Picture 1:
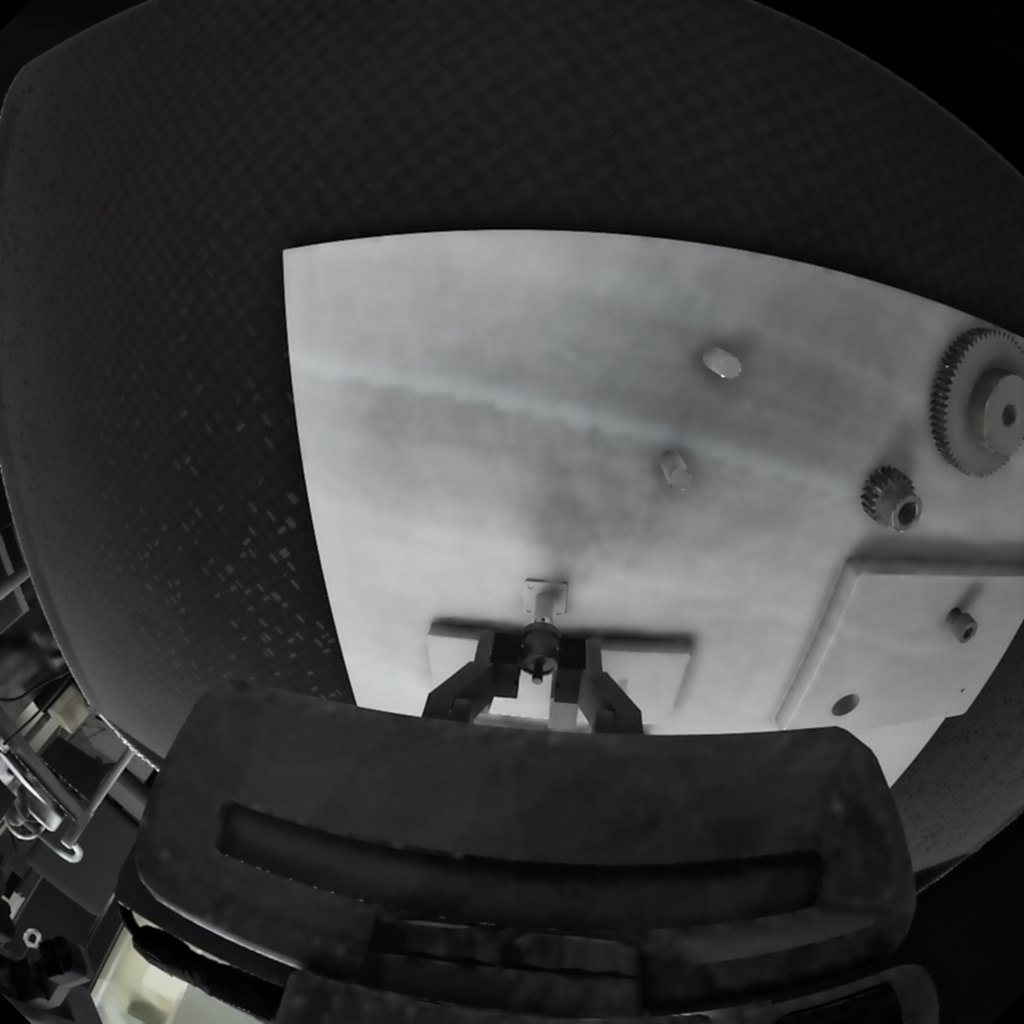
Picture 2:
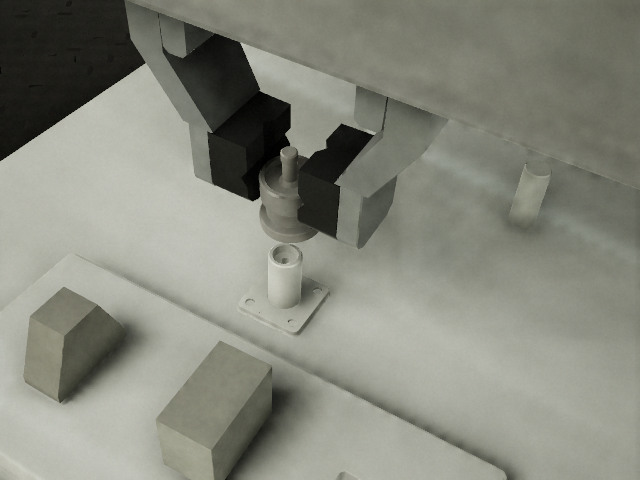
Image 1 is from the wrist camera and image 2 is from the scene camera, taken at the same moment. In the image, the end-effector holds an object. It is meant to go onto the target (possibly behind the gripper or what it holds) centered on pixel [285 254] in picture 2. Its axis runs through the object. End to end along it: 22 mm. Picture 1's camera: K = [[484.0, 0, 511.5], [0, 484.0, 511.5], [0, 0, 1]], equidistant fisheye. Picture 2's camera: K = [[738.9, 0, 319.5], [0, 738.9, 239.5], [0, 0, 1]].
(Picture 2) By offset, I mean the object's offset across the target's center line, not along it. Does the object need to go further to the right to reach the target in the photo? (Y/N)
N
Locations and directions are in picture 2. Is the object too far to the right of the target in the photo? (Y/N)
Y
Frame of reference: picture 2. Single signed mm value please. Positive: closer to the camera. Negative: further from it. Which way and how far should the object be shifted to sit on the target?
2.0
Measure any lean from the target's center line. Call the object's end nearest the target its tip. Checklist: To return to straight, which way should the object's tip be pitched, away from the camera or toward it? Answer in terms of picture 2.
The tip should be pitched 7° toward the camera.
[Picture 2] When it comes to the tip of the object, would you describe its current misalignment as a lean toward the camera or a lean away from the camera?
Away
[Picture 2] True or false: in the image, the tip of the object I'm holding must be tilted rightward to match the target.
False
